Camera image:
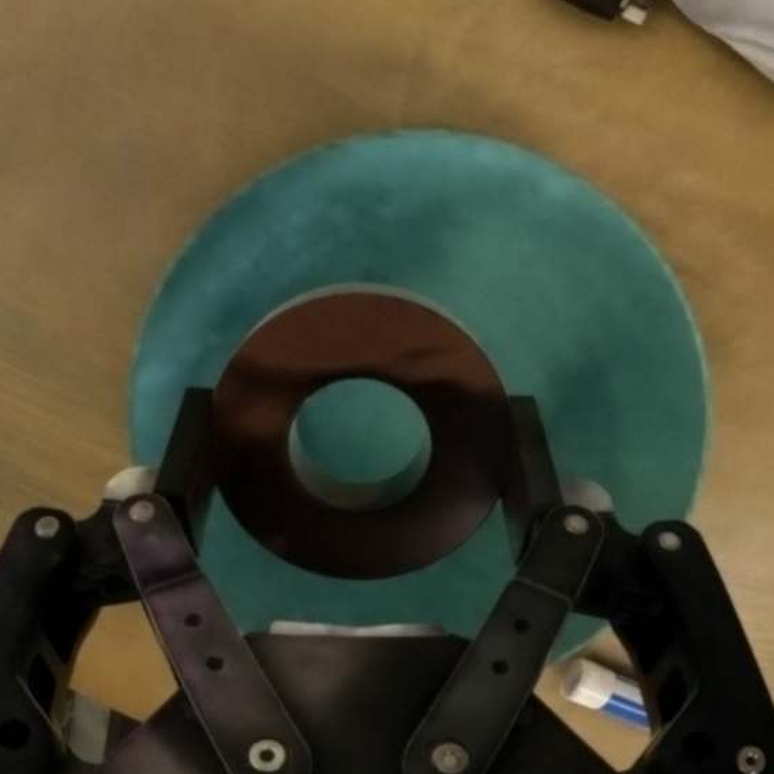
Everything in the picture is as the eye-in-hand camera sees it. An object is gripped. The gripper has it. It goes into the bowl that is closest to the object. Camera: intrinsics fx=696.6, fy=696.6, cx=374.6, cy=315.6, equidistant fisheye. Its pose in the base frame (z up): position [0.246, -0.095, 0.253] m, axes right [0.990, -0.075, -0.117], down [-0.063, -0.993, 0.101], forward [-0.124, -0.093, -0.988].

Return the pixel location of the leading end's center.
(360, 422)

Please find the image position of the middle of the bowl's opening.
(411, 443)

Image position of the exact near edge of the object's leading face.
(410, 290)

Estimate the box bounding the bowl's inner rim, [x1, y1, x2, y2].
[135, 137, 704, 690]

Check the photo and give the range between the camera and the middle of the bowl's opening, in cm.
19.3 cm

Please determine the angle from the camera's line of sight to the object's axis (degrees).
19

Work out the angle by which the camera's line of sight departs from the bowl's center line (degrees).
17

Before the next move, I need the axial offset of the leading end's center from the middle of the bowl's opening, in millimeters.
8.1

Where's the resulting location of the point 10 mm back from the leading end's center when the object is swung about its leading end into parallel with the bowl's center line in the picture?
(355, 432)

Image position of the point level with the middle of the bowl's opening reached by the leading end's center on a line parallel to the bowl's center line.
(364, 415)

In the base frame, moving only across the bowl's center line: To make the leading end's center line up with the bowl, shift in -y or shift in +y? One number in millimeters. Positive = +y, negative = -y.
-8.5

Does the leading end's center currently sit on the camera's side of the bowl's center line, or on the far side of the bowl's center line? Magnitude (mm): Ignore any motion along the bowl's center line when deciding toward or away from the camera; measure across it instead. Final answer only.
2.7 mm to the camera's side

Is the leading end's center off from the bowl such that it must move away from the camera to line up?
yes

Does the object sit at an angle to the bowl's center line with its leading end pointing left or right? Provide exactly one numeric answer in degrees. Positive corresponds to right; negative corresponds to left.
-8

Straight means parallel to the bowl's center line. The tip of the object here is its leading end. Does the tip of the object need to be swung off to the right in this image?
Yes.

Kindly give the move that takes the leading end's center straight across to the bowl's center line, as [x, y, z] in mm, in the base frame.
[12.4, -8.5, 0.0]

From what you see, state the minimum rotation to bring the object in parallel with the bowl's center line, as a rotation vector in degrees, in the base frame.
[-5, -7, 0]

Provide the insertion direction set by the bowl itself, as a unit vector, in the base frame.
[0.00, 0.00, -1.00]

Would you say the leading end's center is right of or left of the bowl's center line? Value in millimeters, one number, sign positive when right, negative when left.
-14.8

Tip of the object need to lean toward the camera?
No
